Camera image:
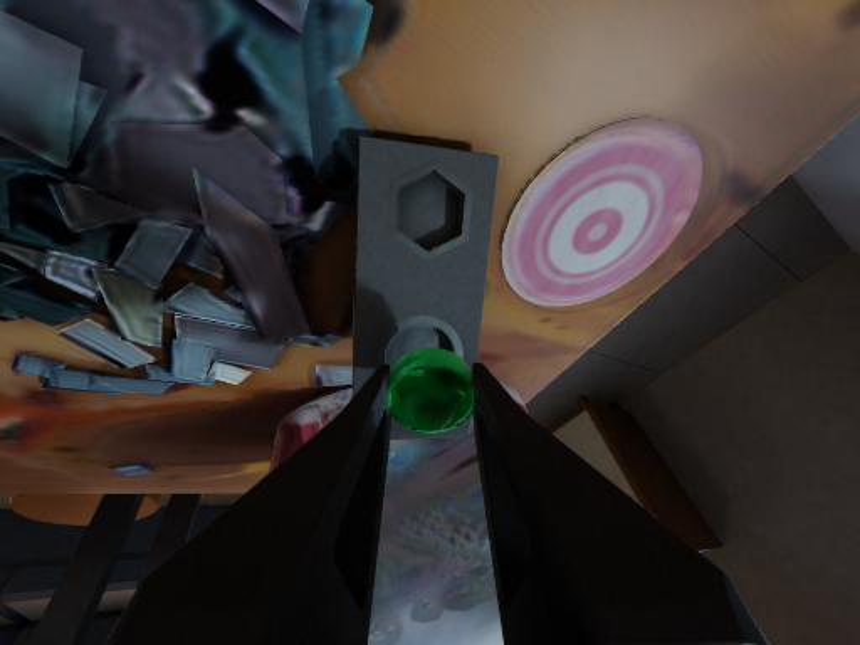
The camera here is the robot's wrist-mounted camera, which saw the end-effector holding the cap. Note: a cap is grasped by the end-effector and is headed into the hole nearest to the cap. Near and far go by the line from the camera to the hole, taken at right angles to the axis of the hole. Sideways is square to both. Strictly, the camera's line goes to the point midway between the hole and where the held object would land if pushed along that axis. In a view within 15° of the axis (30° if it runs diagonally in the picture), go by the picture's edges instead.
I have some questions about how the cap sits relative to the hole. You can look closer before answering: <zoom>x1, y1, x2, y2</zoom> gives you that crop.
<zoom>320, 280, 490, 450</zoom>
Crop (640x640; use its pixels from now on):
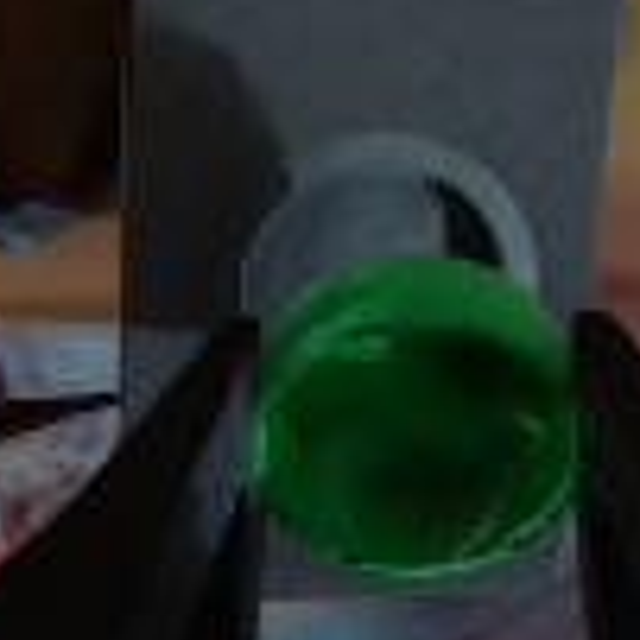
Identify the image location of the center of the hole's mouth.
[375, 296]
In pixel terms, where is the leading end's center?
[416, 375]
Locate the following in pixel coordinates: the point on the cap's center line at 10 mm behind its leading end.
[418, 449]
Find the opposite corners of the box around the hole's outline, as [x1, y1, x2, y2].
[237, 163, 507, 423]
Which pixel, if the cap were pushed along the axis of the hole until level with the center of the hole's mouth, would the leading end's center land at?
[378, 298]
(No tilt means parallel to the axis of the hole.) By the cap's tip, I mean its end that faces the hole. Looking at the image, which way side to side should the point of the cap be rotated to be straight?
Left
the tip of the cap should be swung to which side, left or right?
left
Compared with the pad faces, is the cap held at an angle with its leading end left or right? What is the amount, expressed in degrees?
Left, 0.4 deg
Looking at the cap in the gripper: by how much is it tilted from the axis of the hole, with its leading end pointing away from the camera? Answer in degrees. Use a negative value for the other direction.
-12.0
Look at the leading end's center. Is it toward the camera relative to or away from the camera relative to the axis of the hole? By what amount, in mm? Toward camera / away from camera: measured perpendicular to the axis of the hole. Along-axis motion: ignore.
Away, 0.3 mm
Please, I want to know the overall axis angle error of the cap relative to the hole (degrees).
19.7 deg
